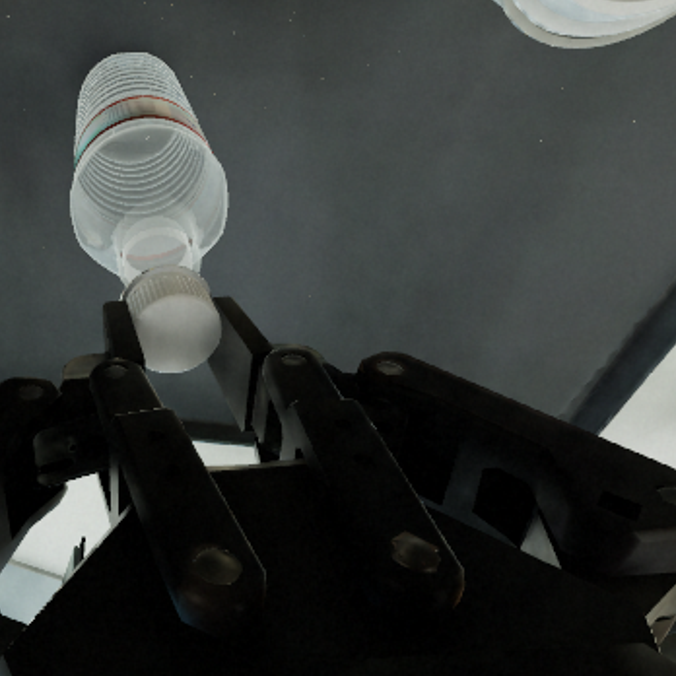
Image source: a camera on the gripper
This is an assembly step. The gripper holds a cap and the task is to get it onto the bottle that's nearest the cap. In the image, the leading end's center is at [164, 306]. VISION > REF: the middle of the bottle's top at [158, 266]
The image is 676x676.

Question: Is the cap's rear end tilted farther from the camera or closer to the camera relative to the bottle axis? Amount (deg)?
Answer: Closer, 1°

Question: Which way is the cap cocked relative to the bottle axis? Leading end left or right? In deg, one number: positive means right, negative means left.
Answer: -6

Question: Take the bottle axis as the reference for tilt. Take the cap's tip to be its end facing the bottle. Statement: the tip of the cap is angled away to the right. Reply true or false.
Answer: false

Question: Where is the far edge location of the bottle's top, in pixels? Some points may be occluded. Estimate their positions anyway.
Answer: [162, 295]

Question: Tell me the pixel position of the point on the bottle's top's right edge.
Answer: [193, 260]

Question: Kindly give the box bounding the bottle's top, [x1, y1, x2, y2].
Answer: [123, 234, 193, 295]

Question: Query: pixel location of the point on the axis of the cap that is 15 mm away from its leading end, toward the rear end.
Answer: [175, 334]

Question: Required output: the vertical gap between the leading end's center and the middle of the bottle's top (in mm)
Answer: 22 mm

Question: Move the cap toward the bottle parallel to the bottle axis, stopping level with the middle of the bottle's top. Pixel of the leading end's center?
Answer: [158, 269]

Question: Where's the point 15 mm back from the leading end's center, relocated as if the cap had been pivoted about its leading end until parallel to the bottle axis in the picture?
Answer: [169, 336]

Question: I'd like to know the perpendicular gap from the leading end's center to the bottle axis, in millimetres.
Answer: 1 mm
